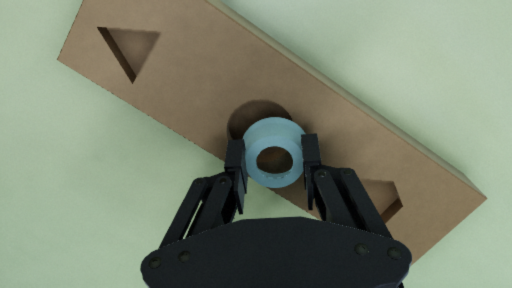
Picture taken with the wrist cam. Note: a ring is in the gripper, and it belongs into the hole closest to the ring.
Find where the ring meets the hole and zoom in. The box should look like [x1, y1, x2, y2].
[200, 70, 370, 240]
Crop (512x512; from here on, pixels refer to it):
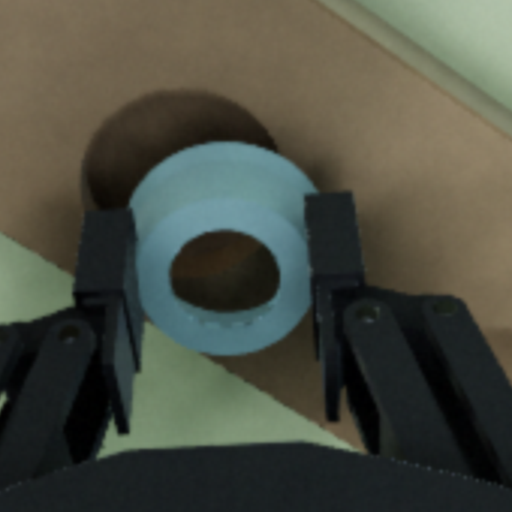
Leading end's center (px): [226, 236]
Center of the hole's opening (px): [181, 187]
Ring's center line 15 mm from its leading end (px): [224, 277]
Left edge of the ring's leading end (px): [124, 232]
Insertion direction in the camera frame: [0.04, -0.41, 0.91]
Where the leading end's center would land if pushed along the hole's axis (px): [225, 220]
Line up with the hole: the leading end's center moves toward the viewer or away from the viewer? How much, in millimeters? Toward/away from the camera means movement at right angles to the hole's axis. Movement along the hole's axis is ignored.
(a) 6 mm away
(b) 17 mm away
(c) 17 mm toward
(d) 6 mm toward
d
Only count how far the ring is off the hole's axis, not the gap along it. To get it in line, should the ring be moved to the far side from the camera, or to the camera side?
To the camera side, 6 mm.
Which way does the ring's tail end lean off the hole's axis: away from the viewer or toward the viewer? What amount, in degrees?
Away, 1.8°
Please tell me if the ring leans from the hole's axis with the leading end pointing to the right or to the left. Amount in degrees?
Right, 1.1°
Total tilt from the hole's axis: 2.1°
